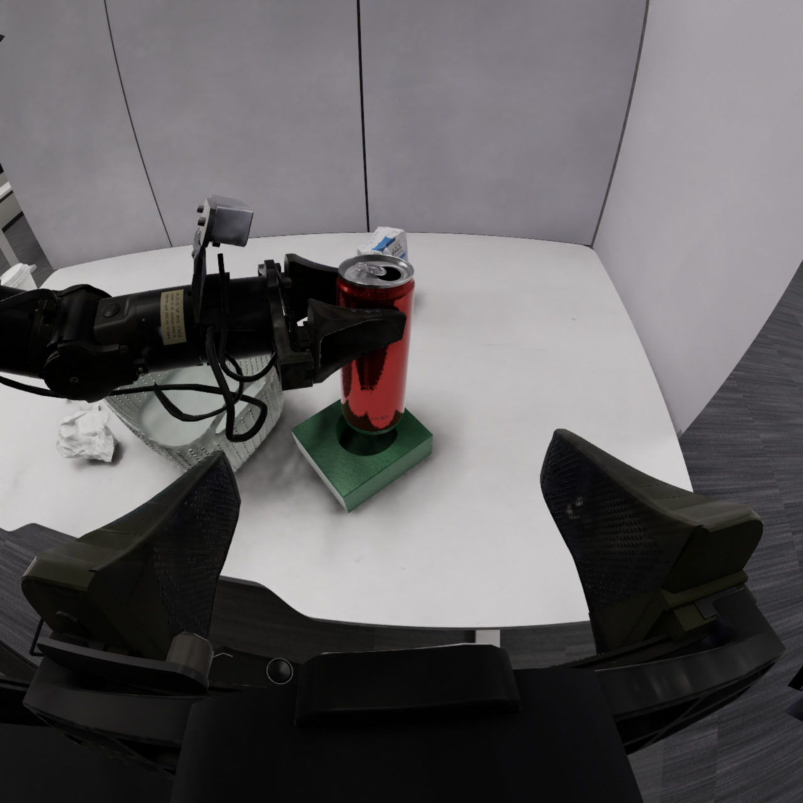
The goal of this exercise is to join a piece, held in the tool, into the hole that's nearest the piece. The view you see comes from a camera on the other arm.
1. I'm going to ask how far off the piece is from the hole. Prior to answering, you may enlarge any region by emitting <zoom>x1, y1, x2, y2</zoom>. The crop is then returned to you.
<zoom>180, 180, 520, 520</zoom>
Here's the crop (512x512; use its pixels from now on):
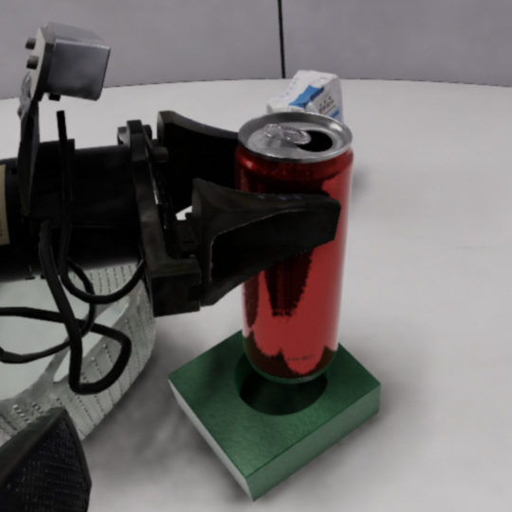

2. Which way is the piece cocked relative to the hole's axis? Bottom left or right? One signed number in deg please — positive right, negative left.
-6

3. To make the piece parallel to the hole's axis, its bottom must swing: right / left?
Right

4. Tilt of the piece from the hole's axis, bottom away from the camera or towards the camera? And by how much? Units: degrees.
Towards, 8°

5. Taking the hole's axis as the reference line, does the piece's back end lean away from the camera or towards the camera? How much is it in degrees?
Away, 8°

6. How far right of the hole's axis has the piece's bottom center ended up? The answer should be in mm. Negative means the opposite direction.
7.5

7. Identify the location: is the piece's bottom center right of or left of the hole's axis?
Right

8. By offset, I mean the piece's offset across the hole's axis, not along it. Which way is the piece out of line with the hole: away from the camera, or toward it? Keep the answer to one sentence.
It is out of line away from the camera.

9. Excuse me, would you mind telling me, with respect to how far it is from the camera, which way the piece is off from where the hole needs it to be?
Too far from the camera
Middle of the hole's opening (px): [281, 374]
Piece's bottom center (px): [290, 353]
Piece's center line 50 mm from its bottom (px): [291, 290]
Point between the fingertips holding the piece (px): [312, 187]
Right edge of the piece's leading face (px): [332, 349]
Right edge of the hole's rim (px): [328, 366]
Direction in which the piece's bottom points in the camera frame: [-0.06, 0.73, 0.68]
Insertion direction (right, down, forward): [0.02, 0.61, 0.79]
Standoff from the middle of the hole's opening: 5.9 mm
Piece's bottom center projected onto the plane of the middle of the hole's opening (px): [291, 358]
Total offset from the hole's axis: 13.0 mm
